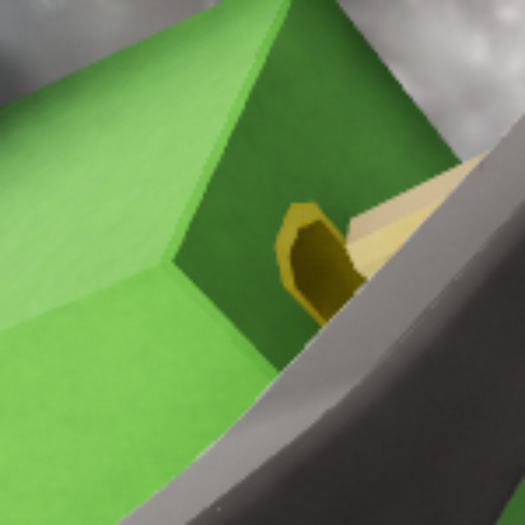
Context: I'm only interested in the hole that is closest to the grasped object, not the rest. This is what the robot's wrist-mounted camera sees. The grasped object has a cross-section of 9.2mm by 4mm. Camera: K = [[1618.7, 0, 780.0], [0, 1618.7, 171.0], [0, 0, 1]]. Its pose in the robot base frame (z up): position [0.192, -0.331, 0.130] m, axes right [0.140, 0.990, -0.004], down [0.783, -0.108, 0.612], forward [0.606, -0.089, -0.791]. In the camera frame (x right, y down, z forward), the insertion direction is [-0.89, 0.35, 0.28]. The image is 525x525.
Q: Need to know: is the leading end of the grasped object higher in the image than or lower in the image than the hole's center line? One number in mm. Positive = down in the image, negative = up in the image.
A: -0.4
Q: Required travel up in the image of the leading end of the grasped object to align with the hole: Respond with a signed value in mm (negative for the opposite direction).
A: -0.4
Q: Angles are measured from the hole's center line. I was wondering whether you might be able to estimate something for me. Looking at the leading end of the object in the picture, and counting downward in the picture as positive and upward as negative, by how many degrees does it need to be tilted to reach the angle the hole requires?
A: -3°
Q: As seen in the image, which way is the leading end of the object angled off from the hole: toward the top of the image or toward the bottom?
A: bottom
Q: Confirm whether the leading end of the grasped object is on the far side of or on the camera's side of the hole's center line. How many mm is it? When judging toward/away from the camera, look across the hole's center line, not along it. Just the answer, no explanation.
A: far side, 0.3 mm
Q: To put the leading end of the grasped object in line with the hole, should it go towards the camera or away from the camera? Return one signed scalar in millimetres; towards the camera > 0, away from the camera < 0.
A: +0.3
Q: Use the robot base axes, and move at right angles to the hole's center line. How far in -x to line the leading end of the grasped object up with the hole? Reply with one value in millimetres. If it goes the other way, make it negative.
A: -0.2
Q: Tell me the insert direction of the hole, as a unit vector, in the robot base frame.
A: [0.32, -0.95, 0.00]
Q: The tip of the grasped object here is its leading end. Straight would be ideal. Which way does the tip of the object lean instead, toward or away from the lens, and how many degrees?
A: Away from the lens, 5°
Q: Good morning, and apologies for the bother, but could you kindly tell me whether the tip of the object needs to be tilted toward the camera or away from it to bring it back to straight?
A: Toward
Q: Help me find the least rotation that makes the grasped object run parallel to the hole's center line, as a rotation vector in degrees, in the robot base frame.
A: [-2, -1, -5]
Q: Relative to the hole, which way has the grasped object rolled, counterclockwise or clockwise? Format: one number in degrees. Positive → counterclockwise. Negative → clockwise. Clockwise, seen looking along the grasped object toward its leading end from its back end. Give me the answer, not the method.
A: +9
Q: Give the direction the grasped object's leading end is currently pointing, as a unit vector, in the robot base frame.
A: [0.40, -0.91, -0.04]
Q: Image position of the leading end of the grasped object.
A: (403, 276)
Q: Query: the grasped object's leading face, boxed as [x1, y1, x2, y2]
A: [347, 218, 455, 333]
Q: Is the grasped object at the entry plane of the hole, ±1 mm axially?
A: no
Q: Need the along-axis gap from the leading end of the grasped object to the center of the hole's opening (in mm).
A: 3.5 mm
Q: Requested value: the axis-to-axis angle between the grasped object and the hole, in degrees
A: 6 deg
